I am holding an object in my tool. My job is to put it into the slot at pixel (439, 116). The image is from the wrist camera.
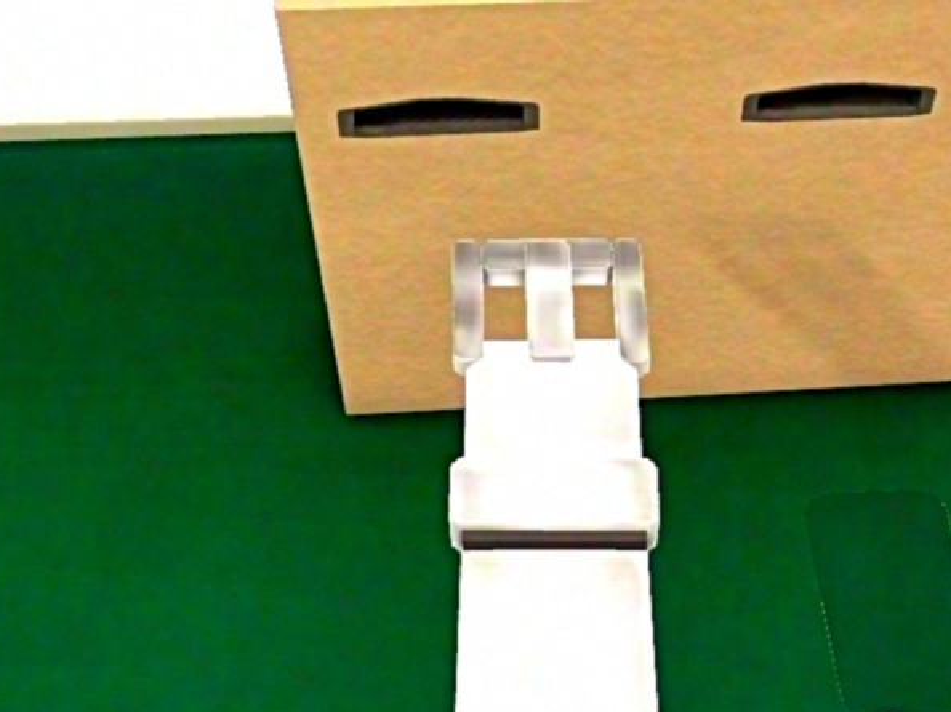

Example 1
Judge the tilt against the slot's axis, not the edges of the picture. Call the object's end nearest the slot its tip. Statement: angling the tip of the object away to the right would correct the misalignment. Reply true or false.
false

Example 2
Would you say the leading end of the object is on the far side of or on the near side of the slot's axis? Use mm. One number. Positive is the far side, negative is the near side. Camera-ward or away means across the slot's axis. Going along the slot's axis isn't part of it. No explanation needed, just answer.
-15

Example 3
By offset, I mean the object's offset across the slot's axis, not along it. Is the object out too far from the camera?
No

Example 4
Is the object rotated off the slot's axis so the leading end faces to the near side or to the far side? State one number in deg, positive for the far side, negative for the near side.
+1

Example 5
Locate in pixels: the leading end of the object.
(548, 241)

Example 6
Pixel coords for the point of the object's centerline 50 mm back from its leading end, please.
(544, 625)

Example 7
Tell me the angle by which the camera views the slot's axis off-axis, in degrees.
39 degrees

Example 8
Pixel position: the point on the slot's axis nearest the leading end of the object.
(458, 347)

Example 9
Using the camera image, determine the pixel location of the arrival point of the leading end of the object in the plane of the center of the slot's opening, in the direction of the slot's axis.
(518, 5)
